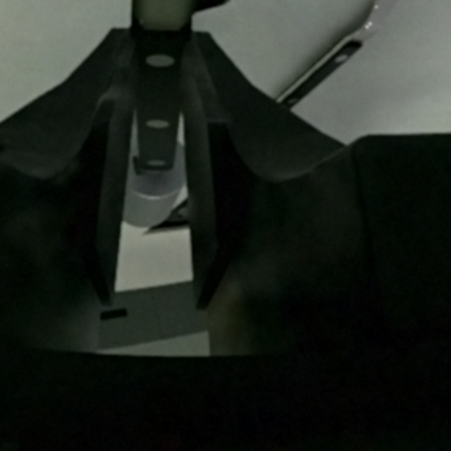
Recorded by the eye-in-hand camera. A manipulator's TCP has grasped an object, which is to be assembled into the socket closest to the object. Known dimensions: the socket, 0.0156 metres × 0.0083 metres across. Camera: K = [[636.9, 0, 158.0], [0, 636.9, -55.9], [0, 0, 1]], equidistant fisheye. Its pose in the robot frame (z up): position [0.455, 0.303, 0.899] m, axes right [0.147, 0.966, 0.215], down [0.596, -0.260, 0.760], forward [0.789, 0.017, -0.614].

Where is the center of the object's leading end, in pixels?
[156, 164]
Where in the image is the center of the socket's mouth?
[153, 163]
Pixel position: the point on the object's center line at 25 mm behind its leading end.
[157, 146]
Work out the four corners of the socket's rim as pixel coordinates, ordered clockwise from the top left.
[131, 156], [170, 150], [175, 169], [135, 176]
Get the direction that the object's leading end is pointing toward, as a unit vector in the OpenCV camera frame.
[-0.02, 0.56, 0.83]
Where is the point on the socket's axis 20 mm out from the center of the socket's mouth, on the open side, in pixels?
[159, 143]
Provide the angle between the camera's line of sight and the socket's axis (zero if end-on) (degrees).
21.7
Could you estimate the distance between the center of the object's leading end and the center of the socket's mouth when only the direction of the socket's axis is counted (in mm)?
2
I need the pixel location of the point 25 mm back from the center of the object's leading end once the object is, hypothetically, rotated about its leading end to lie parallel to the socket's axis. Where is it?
[164, 139]
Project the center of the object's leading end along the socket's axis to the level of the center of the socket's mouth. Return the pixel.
[155, 166]
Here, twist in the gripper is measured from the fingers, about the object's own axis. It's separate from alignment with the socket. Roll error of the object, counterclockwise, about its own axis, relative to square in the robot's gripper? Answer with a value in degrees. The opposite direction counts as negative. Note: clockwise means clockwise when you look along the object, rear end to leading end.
-0.2
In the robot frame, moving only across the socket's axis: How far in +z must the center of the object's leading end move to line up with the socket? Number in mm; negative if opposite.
-2
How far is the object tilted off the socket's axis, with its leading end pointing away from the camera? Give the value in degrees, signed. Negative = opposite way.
7.6
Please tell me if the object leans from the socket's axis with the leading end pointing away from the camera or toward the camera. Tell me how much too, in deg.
7.6° away
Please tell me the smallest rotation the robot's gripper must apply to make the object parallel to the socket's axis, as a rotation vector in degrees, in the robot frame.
[-1, -4, -7]
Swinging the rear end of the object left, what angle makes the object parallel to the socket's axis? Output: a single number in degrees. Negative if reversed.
-4.0
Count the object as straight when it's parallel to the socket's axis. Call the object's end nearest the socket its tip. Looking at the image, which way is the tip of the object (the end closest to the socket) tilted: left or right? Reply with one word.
right
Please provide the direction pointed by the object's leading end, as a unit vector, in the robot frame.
[0.99, -0.15, -0.08]
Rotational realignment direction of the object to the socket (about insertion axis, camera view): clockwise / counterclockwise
counterclockwise
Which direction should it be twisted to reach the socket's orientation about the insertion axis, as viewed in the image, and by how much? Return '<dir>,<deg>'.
counterclockwise,13.5
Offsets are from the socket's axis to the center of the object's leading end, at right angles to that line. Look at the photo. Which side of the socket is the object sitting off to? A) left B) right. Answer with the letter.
B
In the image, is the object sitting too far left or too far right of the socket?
Right
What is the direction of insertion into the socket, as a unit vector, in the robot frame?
[0.96, -0.27, 0.00]
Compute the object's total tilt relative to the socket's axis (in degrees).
8.5
